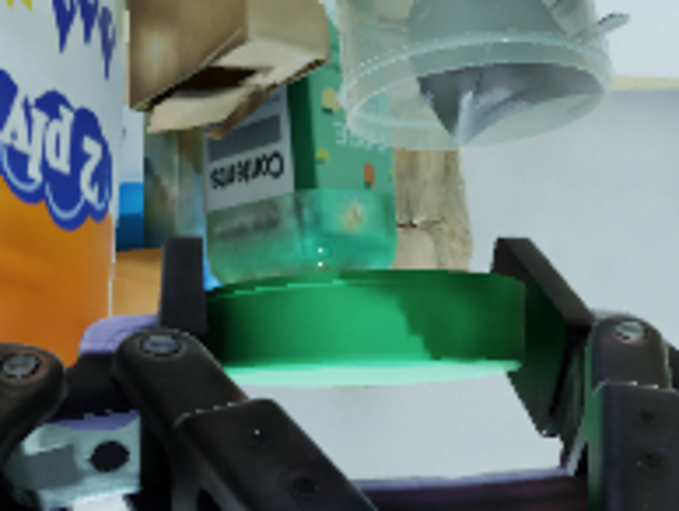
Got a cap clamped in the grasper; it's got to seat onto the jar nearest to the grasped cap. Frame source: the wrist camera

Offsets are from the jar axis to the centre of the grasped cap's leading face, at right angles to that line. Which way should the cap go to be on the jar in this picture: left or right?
right
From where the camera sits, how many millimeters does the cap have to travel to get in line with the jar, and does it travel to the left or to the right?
25.3 mm, to the right
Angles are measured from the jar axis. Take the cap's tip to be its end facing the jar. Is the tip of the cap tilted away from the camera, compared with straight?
Yes
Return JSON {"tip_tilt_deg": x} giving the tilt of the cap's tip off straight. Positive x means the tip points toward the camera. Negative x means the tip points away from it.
{"tip_tilt_deg": -2.1}
